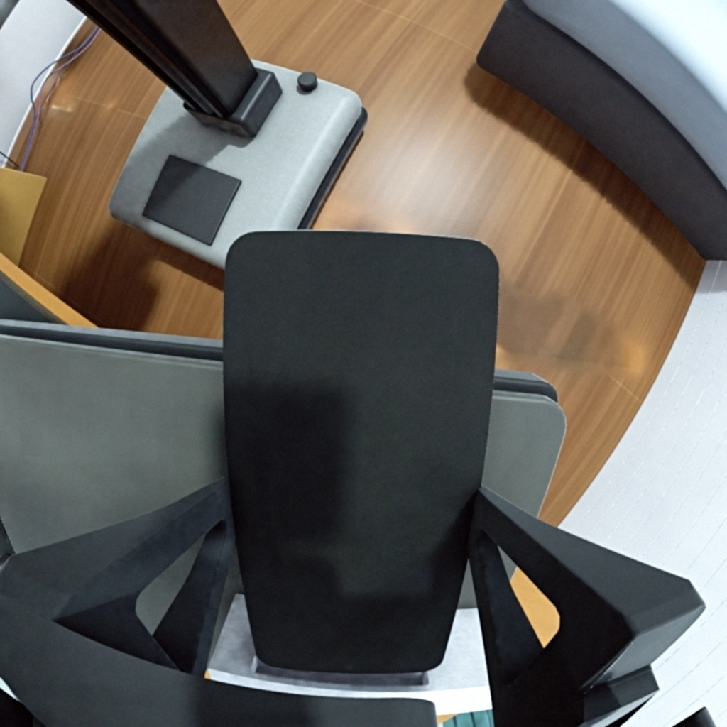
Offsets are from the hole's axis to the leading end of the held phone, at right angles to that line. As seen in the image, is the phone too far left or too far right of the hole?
Too far right
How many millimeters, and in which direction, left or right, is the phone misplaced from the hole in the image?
3.2 mm, right
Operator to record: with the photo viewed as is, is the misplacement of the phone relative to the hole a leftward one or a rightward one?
Rightward
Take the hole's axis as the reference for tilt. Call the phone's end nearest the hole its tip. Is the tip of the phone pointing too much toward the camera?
Yes
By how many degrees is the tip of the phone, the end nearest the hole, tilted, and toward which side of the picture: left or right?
3.6° to the right
